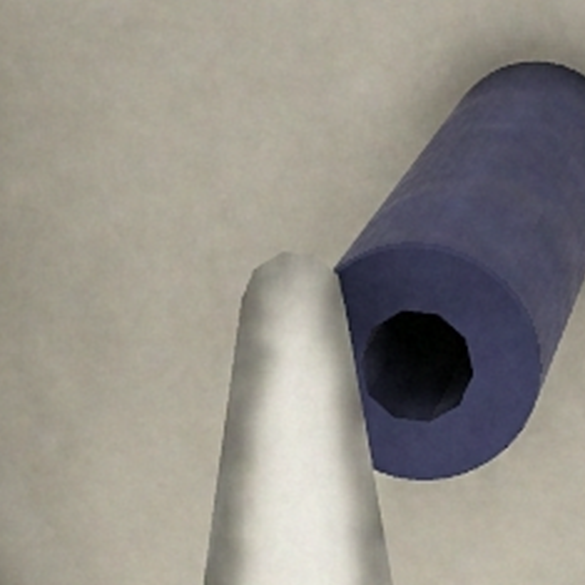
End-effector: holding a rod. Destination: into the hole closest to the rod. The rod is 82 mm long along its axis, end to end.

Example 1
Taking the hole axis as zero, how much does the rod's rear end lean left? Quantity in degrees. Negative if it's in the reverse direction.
-13
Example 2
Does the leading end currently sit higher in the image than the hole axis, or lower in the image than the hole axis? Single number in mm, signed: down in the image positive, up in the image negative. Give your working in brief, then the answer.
Leading end at (293, 304), hole at (416, 366)
Gap along the axis ≈ 3.0 mm
Pushed straight in, it lands at (305, 288)
Its miss has a component of 70.4 px up in the image
Scale that way ≈ 16.87 px/mm
Offset = 70.4 / 16.87 = 4.2 mm
=> -4.2
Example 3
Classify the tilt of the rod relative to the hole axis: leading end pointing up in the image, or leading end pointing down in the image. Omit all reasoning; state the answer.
Down
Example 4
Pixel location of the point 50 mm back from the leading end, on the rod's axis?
(299, 520)
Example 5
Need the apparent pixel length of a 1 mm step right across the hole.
17.3
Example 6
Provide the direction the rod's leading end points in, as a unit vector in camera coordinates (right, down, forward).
[-0.02, -0.28, 0.96]
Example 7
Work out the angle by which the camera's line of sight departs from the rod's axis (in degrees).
8°
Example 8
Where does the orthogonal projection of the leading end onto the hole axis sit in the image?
(406, 384)
